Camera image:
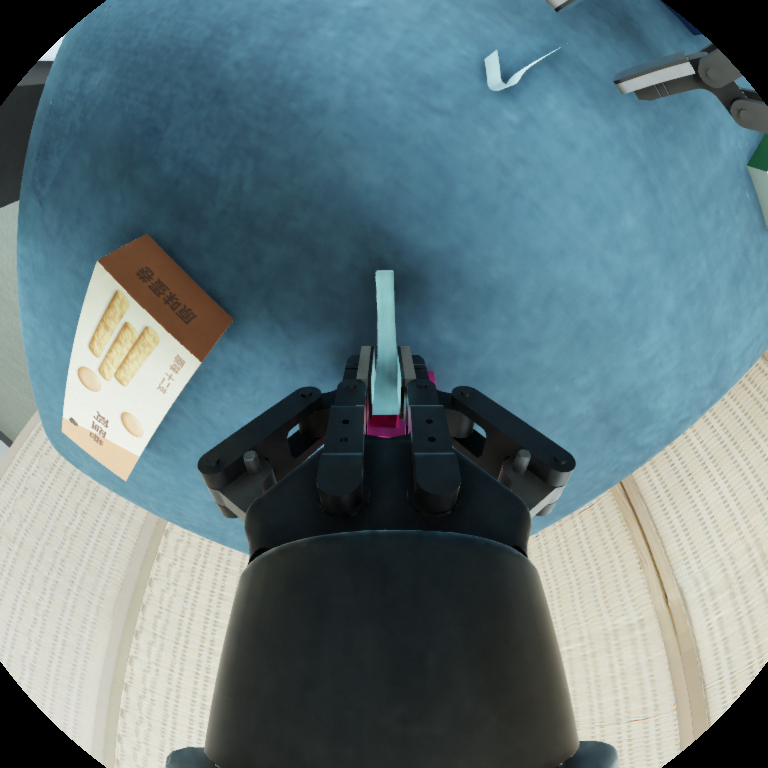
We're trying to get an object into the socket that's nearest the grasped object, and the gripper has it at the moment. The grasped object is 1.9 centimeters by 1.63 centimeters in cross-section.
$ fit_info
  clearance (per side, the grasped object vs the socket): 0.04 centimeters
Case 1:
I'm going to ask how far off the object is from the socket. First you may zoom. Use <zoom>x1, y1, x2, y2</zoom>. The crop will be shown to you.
<zoom>250, 270, 470, 490</zoom>
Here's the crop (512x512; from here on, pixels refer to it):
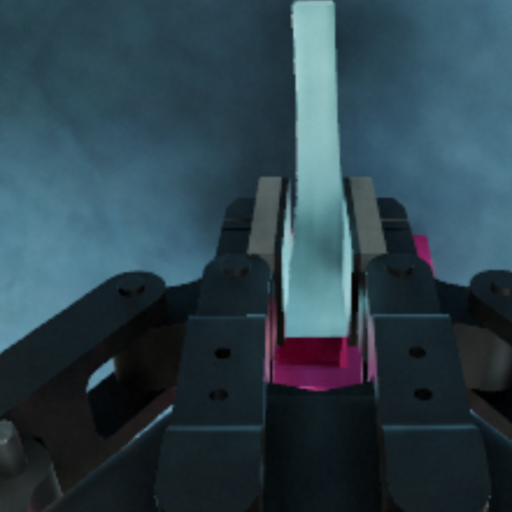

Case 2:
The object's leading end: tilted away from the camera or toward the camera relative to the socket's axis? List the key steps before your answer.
If it were straight, the object would be seen about 47° from end-on
It's seen about 63° from end-on
Its rear end leans 63 - 47 = 16° away from the camera, so its leading end points toward the camera
=> Toward

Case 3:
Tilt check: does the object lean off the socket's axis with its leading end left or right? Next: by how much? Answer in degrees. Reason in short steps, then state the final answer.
Leading end at (312, 318)
50 mm back along its center line: (307, 118)
If it were straight, that would be at (326, 142)
The difference has a component of 22.2 px left
At about 4.64 px/mm, that's 22.2 / 4.64 = 4.8 mm
Its rear end leans asin(4.8 / 50) = 6° that way, so its leading end points right
=> Right, 6°

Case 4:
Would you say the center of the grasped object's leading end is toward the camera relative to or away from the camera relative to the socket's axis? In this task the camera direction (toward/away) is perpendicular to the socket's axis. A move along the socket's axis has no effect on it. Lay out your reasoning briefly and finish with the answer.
Leading end at (312, 318), socket at (312, 337)
Gap along the axis ≈ 4.4 mm
Pushed straight in, it lands at (311, 331)
Its miss has a component of 5.4 px away from the camera
Scale that way ≈ 2.78 px/mm
Offset = 5.4 / 2.78 = 1.9 mm
=> Away

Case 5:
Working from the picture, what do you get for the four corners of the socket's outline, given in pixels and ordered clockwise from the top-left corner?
(279, 308), (345, 311), (347, 367), (276, 364)

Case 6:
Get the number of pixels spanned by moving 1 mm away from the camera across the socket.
2.8

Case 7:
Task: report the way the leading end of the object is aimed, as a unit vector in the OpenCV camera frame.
[0.02, 0.92, 0.39]

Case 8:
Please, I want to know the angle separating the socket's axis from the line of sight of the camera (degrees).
46°
